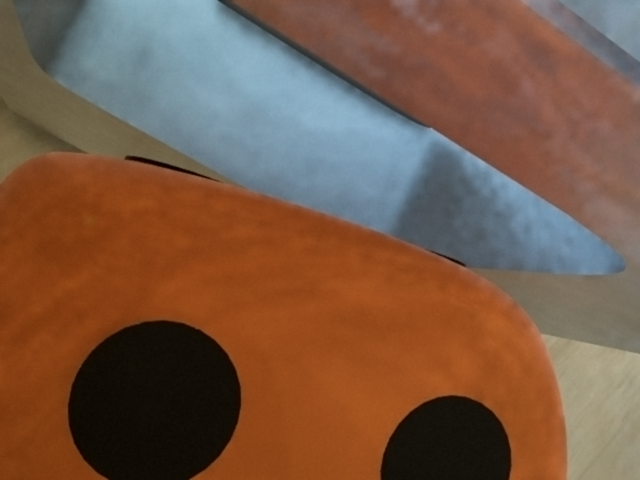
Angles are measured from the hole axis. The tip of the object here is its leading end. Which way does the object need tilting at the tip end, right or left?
Right
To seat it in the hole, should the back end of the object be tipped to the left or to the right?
left
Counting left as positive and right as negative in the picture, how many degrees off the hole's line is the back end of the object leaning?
-10°
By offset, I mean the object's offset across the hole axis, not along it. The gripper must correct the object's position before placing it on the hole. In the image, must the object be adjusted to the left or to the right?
To the left
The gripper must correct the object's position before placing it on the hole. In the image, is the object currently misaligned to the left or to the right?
To the right
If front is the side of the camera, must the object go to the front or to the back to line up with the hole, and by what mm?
To the front, 5 mm.
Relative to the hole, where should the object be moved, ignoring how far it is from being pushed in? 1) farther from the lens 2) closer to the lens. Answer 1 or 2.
2
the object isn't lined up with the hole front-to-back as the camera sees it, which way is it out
back, away from the camera
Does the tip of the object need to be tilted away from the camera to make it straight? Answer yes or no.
yes
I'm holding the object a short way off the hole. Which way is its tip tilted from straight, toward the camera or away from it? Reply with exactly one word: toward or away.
toward
